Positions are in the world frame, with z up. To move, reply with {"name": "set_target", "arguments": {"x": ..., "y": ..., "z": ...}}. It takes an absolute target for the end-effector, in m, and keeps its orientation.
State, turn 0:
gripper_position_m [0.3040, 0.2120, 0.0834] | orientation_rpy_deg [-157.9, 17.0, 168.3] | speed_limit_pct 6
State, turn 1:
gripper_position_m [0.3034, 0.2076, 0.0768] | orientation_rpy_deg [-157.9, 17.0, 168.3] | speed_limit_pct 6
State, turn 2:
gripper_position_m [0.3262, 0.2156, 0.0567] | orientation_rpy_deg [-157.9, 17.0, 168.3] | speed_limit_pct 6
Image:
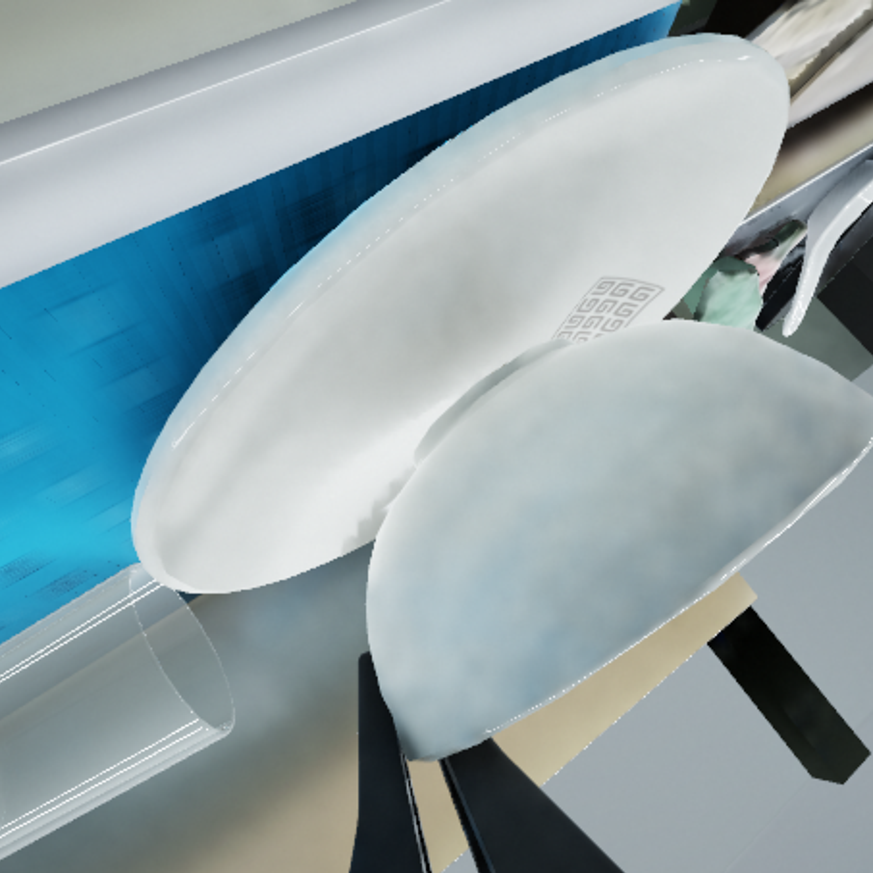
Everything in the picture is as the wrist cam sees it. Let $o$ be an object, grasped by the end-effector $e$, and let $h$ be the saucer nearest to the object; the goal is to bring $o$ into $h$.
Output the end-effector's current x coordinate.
0.3262 m
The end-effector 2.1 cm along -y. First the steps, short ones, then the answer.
Now at [0.3262, 0.2156, 0.0567]
Move by [0.0000, -0.0210, 0.0000]
x: 0.3262 + 0.0000 = 0.3262
y: 0.2156 - 0.0210 = 0.1946
z: 0.0567 + 0.0000 = 0.0567
Answer: {"name": "set_target", "arguments": {"x": 0.3262, "y": 0.1946, "z": 0.0567}}
